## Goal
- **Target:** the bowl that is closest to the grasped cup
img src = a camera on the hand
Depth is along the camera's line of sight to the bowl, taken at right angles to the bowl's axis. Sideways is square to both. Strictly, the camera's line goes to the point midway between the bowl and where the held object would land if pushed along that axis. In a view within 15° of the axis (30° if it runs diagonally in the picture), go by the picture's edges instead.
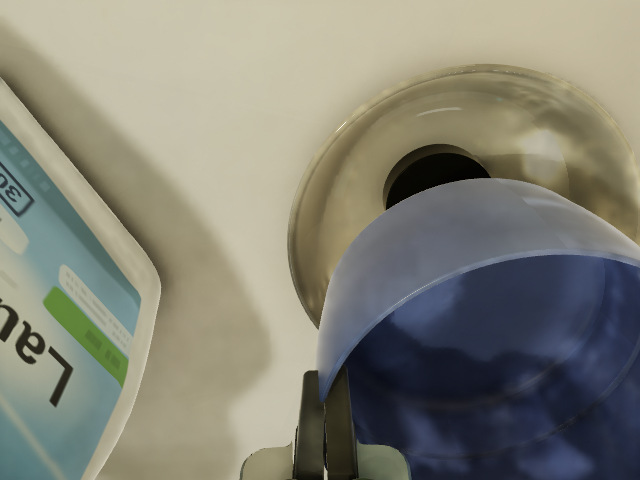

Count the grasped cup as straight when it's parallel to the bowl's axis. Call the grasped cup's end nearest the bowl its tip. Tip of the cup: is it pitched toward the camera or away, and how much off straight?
Toward, 6°

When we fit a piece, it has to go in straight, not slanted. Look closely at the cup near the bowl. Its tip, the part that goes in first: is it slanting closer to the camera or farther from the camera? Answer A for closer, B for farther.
A
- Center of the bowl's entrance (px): (465, 245)
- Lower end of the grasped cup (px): (463, 302)
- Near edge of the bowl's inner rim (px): (392, 93)
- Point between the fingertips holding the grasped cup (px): (323, 383)
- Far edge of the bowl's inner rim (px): (523, 366)
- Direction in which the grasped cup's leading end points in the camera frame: [-0.07, -0.51, 0.85]
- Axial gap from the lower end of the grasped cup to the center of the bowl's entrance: 38.6 mm
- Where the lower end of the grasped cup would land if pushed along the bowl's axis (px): (440, 250)
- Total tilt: 6°
